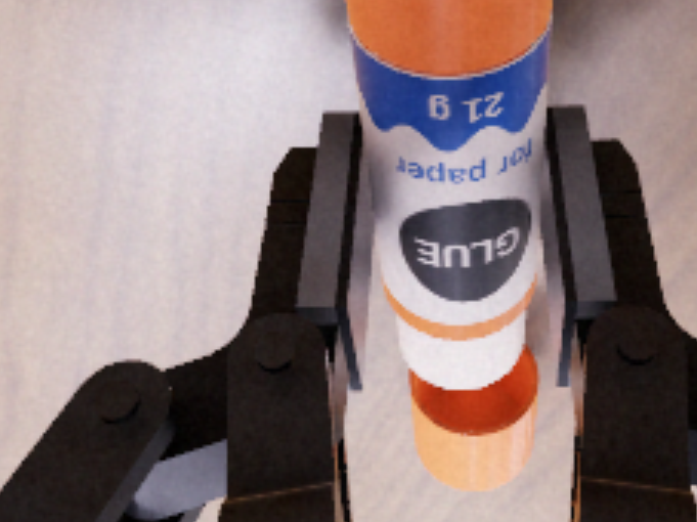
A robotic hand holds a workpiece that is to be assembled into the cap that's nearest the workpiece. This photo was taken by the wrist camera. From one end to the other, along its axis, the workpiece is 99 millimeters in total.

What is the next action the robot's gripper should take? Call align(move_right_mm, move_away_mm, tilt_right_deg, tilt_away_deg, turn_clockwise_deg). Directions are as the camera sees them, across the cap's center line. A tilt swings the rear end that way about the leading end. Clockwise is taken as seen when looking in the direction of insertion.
align(2.4, 4.6, 1, 3, 0)
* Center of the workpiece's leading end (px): (461, 332)
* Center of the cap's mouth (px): (473, 375)
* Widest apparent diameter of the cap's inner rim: 118 px
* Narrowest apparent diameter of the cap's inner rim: 102 px
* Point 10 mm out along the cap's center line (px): (473, 348)
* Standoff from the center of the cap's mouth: 22 mm
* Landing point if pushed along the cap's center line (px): (462, 394)
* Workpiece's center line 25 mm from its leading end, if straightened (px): (460, 250)
